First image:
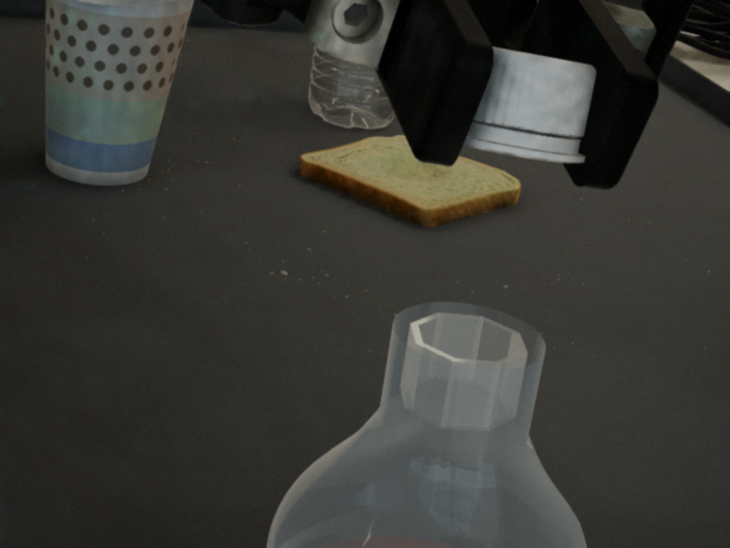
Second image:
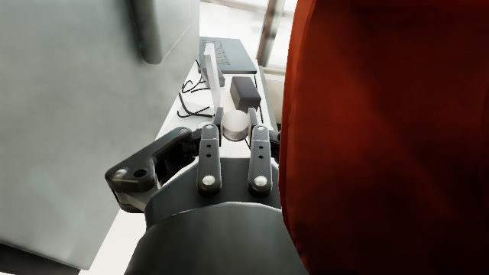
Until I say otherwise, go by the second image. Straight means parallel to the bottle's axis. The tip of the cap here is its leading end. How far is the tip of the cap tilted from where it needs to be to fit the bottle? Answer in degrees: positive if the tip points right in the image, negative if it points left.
+4.8°

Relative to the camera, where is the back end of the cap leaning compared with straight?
Toward the camera

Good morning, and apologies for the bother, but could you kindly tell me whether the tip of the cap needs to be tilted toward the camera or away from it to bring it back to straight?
Toward
